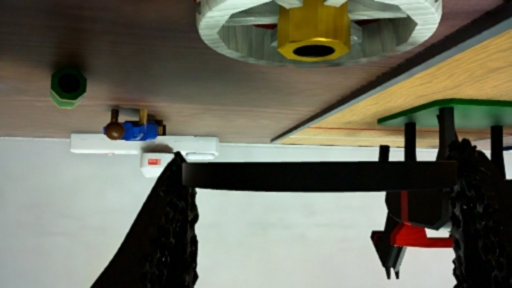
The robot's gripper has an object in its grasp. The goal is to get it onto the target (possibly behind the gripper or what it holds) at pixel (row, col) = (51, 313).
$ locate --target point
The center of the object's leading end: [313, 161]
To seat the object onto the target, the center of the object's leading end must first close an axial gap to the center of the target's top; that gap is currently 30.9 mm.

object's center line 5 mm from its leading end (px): [313, 179]
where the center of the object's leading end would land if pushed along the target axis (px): [313, 53]

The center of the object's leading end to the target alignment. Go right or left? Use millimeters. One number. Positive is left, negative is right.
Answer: 0.0

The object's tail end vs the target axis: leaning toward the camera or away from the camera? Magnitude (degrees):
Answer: away, 3°

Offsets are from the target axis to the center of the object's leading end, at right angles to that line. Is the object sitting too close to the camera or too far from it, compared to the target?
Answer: Too far

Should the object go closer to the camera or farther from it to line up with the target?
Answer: Closer
